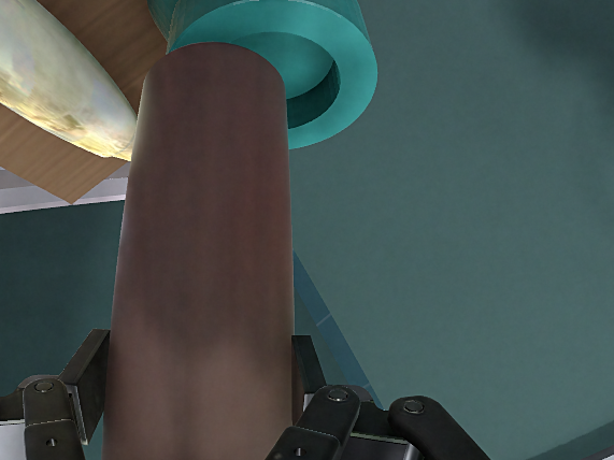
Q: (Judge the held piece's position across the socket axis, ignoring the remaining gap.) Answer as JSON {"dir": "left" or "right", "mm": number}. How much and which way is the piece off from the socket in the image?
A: {"dir": "left", "mm": 25.8}
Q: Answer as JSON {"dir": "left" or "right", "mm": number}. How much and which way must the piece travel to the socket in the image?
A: {"dir": "right", "mm": 25.8}
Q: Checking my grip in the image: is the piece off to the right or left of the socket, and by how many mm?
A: Left, 25.8 mm
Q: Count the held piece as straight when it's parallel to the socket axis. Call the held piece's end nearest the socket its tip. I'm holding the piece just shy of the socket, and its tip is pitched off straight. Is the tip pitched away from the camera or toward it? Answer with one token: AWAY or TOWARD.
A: TOWARD
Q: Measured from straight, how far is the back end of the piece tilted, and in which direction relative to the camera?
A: 3°, away from the camera
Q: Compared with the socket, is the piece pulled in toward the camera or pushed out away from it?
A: Pulled in
